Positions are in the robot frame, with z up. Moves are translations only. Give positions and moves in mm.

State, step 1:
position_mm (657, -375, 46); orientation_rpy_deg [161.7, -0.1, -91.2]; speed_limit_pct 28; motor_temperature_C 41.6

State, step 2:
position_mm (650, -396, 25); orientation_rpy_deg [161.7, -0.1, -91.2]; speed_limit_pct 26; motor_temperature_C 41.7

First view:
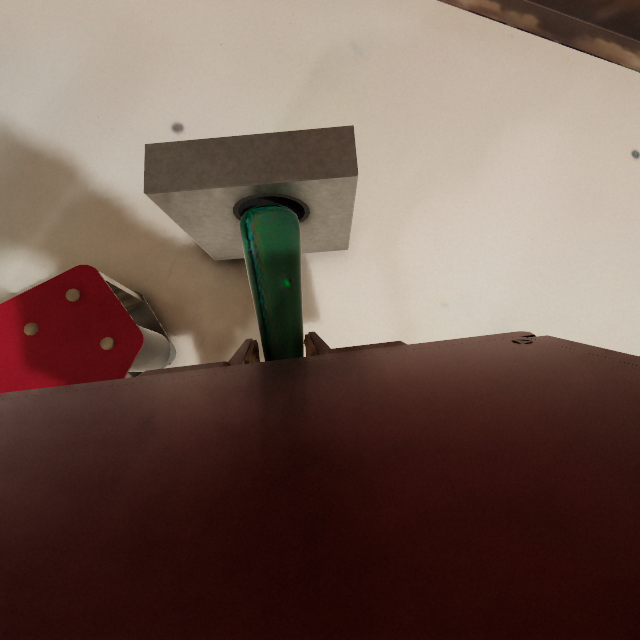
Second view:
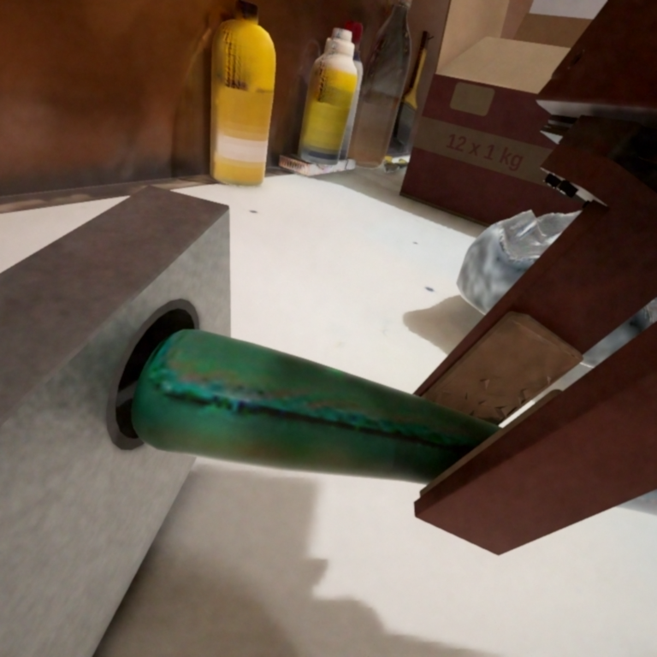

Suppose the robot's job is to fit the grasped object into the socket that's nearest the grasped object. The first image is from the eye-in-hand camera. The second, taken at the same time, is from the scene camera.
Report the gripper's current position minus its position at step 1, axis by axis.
(-7, -21, -21)
